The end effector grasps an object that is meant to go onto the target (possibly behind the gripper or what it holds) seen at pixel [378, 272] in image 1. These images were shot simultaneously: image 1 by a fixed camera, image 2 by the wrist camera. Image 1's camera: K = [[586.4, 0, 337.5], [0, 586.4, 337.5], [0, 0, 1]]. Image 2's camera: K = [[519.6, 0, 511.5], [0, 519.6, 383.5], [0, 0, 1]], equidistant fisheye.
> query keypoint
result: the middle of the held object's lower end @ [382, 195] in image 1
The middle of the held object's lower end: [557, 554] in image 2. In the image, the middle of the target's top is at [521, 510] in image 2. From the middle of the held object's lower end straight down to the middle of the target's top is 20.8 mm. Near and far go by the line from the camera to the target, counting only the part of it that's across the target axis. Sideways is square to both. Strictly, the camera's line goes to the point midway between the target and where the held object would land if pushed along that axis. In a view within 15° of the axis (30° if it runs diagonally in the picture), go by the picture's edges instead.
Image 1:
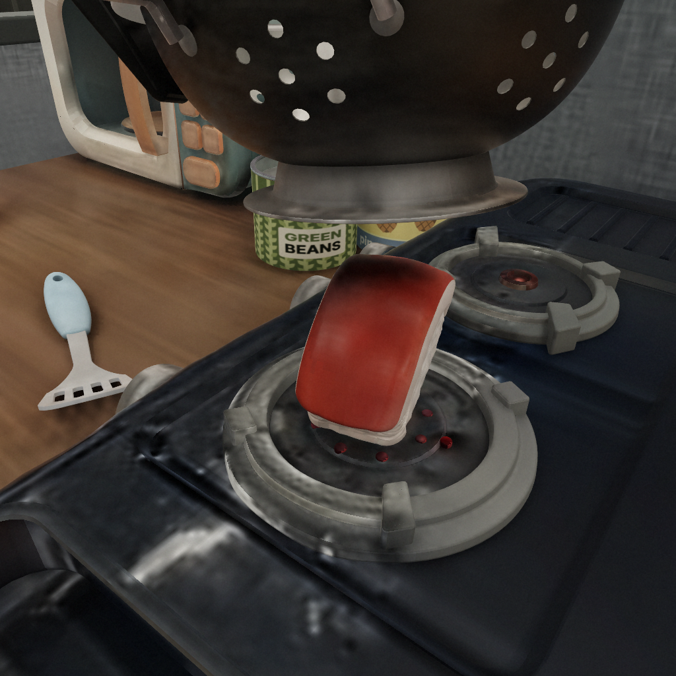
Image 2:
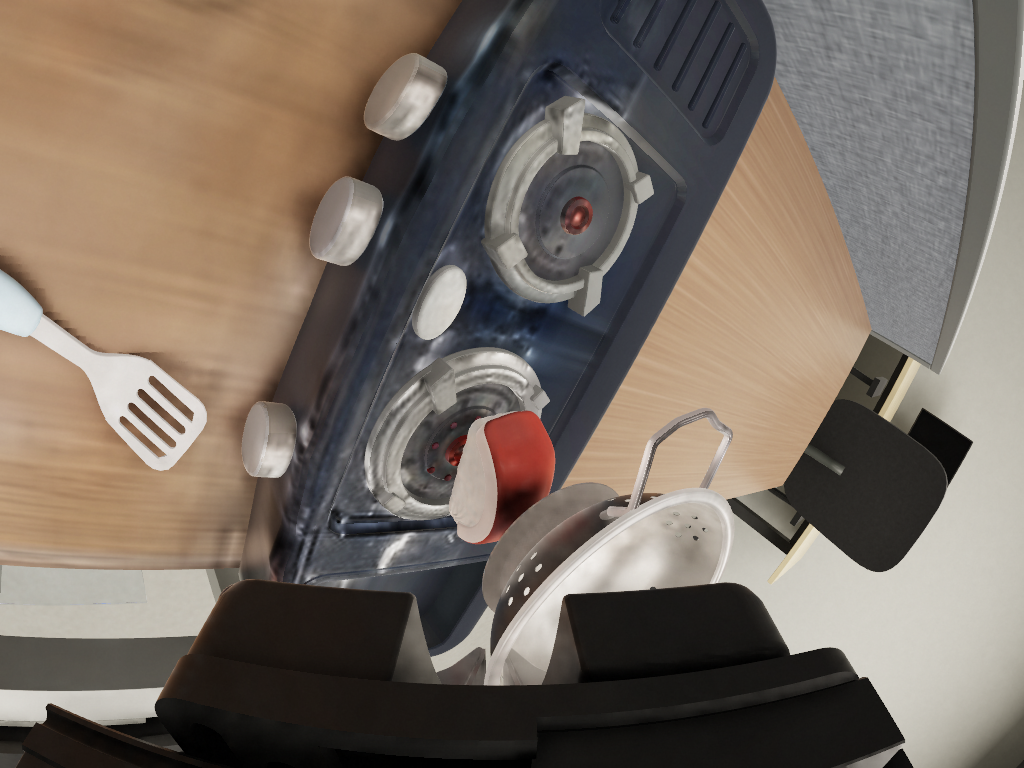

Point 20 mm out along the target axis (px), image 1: [383, 192]
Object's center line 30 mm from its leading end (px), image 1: [378, 42]
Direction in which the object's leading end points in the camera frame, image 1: [0.06, 0.92, 0.38]
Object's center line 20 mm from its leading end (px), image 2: [591, 589]
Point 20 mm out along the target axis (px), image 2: [556, 546]
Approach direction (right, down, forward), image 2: [-0.59, -0.49, 0.64]
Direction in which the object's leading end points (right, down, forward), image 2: [-0.51, -0.37, 0.78]
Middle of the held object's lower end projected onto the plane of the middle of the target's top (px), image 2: [521, 517]
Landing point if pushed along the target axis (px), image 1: [377, 280]
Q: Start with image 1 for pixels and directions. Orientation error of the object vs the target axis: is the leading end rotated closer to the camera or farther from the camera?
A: Closer
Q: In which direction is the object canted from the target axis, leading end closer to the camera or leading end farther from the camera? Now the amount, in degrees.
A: Closer, 10°
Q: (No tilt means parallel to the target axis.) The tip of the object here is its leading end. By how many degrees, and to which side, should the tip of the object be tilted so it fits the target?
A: 5° to the left
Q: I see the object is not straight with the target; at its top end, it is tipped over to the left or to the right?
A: It is tipped to the left.
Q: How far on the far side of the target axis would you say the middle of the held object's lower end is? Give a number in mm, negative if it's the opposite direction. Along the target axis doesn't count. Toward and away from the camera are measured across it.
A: -4.0
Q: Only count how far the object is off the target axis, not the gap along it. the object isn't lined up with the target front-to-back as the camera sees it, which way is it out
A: forward, toward the camera
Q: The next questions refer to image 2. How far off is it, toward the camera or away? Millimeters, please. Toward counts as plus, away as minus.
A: -3.6 mm
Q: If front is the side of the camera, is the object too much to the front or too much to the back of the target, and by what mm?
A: Too much to the back, 3.6 mm.
